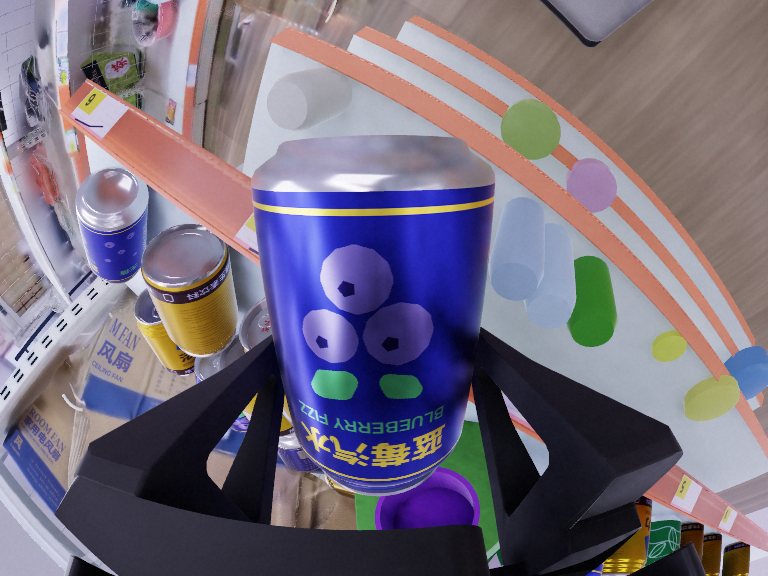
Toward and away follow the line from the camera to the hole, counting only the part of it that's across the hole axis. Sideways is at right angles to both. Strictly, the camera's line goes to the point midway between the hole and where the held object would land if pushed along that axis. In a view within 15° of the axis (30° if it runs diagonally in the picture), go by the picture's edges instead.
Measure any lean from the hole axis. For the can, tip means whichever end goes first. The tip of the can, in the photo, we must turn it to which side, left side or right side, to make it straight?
right

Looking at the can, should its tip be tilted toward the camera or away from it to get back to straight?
away
